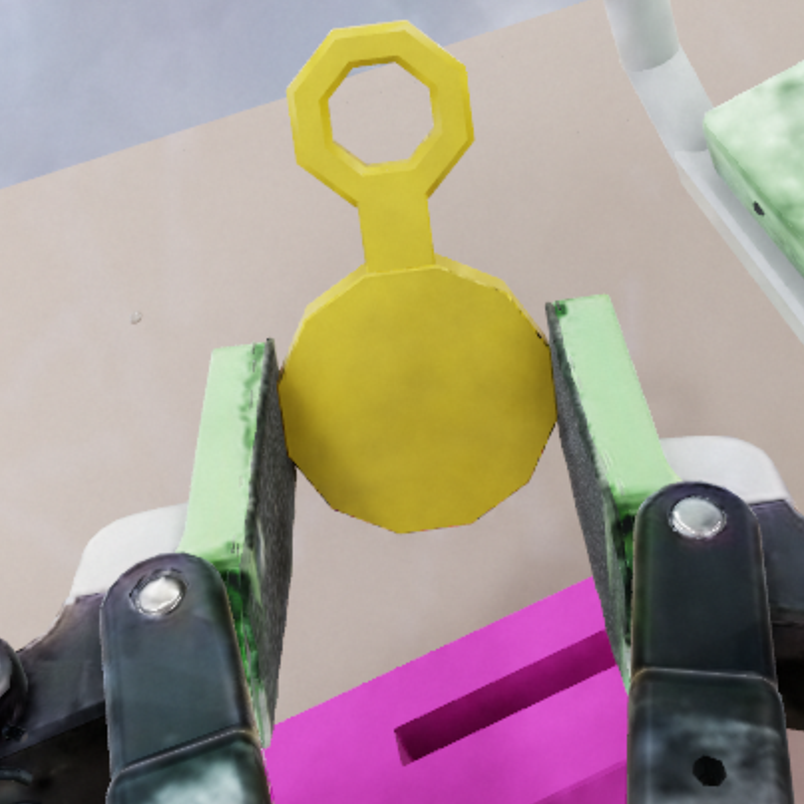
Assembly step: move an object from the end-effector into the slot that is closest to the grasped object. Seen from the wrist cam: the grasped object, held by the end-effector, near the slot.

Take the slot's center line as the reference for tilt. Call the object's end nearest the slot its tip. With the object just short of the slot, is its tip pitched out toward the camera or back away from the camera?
Out toward the camera
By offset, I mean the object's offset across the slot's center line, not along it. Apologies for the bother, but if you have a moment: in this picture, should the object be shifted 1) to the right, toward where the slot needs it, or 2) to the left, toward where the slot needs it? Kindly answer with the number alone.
2
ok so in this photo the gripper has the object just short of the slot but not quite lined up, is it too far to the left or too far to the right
too far to the right
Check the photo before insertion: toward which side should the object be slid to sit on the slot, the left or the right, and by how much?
The left, 0.6 mm
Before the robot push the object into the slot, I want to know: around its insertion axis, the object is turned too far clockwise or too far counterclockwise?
Too far clockwise
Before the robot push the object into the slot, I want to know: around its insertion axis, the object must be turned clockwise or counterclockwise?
Counterclockwise
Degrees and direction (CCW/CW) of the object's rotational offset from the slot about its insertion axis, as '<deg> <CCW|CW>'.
7 CW
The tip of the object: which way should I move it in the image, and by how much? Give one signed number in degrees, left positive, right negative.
-17°
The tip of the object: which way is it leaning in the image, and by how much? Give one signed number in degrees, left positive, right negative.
17°
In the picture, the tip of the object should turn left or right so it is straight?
right
